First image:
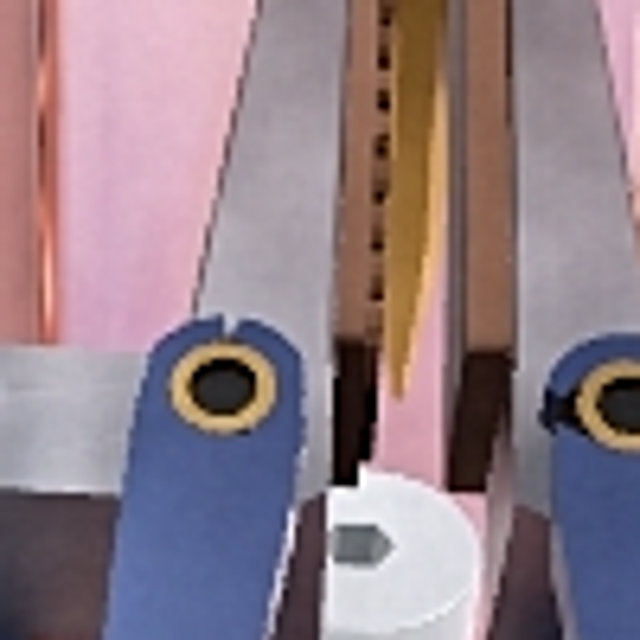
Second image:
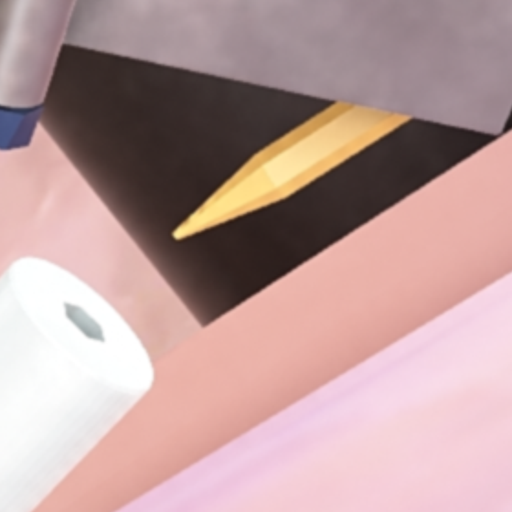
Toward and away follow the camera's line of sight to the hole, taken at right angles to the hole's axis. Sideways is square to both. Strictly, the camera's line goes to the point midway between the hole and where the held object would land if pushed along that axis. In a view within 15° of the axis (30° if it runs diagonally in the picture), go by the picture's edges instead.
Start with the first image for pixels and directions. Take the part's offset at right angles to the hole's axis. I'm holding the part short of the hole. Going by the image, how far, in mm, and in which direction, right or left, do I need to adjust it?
2.8 mm, left
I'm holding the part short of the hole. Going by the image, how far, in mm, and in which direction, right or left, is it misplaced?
2.8 mm, right
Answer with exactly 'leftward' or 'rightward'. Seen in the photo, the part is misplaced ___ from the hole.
rightward
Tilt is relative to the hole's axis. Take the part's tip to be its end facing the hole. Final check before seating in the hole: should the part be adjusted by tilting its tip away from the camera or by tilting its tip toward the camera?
It should be adjusted by tilting its tip 16° away from the camera.
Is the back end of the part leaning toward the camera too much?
No
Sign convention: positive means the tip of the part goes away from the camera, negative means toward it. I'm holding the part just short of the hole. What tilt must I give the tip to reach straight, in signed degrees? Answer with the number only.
16
